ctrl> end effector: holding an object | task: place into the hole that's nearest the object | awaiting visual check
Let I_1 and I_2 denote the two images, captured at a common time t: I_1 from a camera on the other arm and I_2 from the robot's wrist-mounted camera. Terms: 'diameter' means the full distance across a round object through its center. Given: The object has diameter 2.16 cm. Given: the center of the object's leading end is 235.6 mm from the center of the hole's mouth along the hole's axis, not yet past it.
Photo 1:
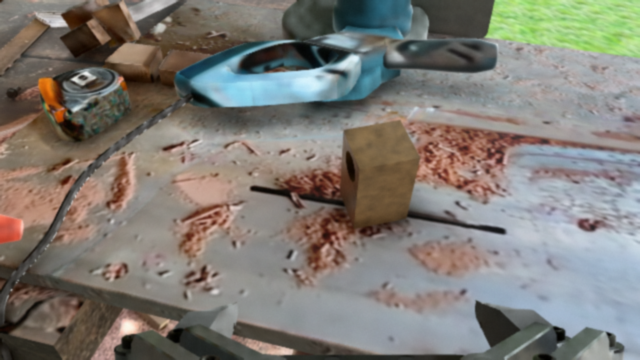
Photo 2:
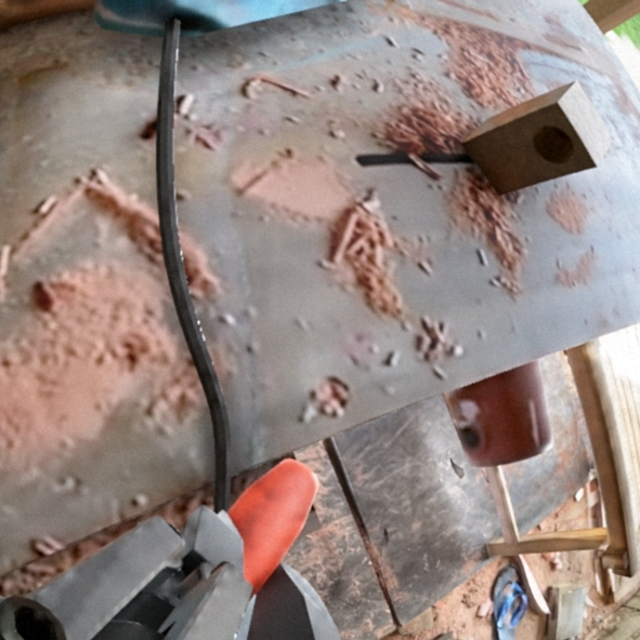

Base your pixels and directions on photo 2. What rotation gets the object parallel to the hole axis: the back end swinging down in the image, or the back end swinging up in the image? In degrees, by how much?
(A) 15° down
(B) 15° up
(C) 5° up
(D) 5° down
A

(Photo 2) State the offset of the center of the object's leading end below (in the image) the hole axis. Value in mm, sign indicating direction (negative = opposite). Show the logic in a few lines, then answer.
Leading end at [300, 474], hole at [553, 145]
Gap along the axis ≈ 235.6 mm
Pushed straight in, it lands at [552, 145]
Its miss has a component of 0.8 px down in the image
Scale that way ≈ 1.38 px/mm
Offset = 0.8 / 1.38 = 0.6 mm
So: 0.6
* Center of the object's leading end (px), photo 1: [20, 229]
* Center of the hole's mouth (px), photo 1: [350, 166]
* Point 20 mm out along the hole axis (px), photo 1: [325, 171]
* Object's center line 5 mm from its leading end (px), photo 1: [12, 229]
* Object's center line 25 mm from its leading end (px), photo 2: [255, 533]
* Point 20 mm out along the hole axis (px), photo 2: [543, 158]
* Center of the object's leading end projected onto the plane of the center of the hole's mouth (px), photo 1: [350, 167]

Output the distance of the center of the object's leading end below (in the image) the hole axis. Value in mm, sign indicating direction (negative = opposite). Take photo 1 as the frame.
0.5

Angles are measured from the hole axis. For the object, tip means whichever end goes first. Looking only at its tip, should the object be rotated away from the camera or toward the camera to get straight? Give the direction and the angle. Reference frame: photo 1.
Toward the camera, 6°

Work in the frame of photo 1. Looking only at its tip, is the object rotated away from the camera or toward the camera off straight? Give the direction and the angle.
Away from the camera, 6°
